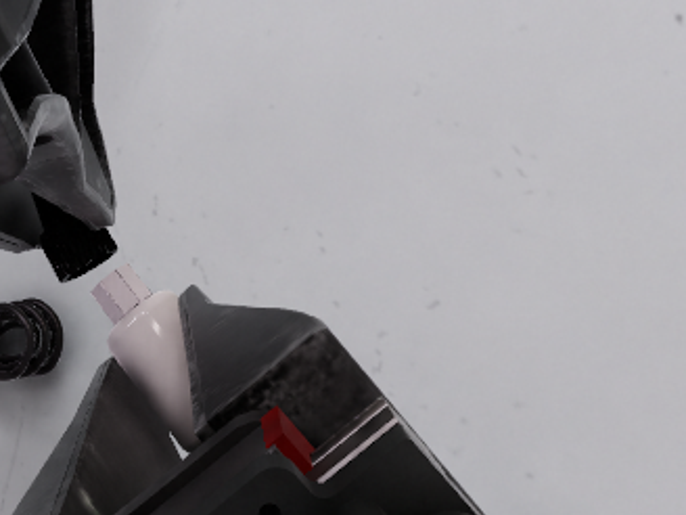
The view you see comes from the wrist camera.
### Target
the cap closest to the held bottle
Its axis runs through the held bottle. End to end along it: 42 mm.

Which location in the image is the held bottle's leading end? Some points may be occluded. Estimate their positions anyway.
(110, 279)
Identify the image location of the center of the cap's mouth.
(90, 266)
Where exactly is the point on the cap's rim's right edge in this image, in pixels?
(114, 251)
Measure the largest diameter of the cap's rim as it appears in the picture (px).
57
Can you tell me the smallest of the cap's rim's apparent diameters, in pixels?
7
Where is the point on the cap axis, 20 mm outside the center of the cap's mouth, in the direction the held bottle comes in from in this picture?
(132, 341)
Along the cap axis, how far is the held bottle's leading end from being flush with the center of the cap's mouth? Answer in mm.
5.1 mm
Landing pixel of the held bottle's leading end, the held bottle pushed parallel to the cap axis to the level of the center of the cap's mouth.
(99, 260)
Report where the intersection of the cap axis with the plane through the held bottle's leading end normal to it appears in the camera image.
(100, 285)
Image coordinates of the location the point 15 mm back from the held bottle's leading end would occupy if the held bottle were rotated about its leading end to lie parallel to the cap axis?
(142, 335)
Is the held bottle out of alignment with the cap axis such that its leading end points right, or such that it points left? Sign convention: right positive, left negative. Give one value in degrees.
-8
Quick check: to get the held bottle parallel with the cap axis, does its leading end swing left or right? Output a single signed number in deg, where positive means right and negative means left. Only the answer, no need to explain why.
8
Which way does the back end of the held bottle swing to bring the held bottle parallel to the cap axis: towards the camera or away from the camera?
Away
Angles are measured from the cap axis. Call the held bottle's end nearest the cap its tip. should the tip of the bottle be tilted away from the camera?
no
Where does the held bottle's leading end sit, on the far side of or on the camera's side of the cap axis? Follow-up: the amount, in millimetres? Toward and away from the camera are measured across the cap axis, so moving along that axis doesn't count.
Hard to tell from this view: somewhere between 9.0 mm to the camera's side and 8.0 mm to the far side. A closer look or another angle would help.
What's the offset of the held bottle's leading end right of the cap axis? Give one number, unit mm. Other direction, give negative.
2.7
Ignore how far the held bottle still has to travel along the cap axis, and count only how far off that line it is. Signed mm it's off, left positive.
-2.7 mm
